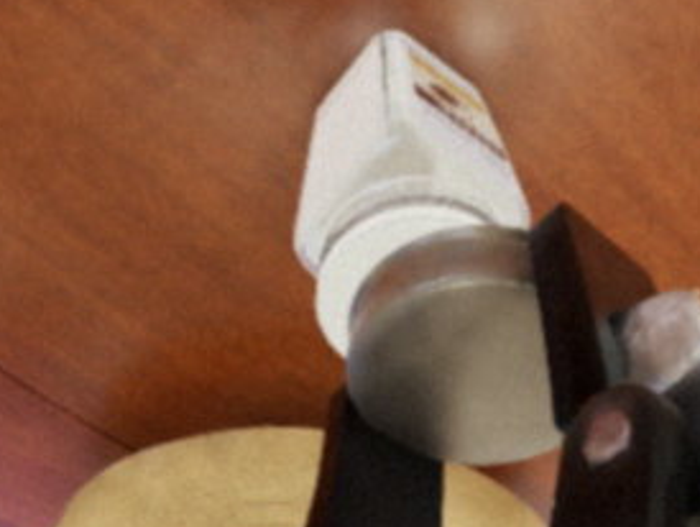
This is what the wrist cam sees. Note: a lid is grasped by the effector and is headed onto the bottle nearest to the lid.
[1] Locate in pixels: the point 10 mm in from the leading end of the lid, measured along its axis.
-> (482,378)
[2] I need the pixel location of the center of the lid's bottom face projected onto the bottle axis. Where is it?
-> (426,361)
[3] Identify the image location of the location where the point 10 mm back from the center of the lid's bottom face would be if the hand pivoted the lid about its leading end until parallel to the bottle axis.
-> (490,377)
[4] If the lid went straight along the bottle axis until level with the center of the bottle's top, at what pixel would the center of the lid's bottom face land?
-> (469,283)
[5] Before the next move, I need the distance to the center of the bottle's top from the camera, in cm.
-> 12.0 cm
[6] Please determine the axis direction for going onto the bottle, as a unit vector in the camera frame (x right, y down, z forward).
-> [-0.09, -0.54, 0.84]
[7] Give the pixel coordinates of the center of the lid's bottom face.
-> (481,334)
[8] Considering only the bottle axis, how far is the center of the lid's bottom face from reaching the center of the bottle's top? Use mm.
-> 14 mm
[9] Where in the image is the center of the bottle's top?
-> (420,309)
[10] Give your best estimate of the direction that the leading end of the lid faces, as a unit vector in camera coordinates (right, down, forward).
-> [0.03, -0.55, 0.84]
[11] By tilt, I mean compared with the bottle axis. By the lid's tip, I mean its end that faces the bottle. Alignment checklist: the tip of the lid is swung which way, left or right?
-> right
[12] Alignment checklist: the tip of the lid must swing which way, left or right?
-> left
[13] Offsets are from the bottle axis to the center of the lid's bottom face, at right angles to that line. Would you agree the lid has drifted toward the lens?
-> Yes
